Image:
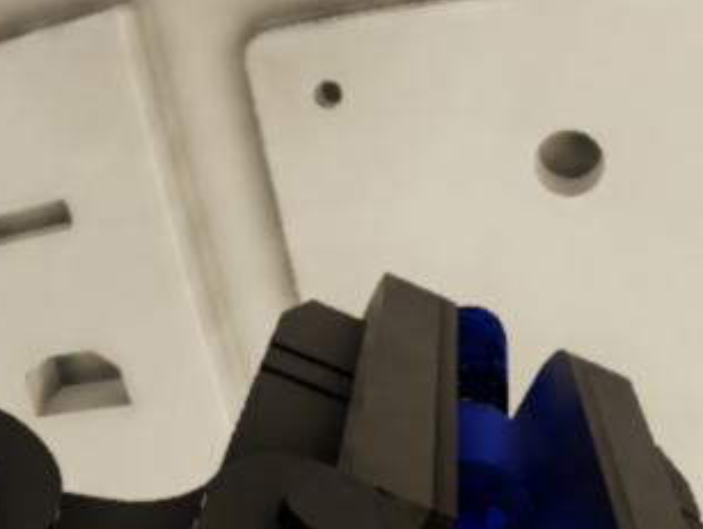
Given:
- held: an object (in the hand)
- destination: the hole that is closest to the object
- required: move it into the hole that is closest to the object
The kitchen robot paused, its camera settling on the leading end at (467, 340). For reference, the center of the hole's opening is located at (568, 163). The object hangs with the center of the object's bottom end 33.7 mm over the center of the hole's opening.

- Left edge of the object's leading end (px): (427, 334)
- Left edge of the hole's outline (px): (534, 156)
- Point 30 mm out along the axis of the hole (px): (562, 236)
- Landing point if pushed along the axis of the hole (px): (496, 235)

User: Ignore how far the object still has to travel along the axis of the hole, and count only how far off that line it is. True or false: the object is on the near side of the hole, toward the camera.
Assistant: False

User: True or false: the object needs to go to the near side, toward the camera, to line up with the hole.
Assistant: True

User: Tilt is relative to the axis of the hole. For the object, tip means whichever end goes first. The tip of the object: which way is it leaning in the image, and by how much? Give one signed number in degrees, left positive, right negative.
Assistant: 5.8°

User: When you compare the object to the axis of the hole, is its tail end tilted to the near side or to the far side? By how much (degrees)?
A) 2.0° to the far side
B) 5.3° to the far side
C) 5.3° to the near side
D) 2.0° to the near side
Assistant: B

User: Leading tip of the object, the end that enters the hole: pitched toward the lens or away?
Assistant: Toward the lens
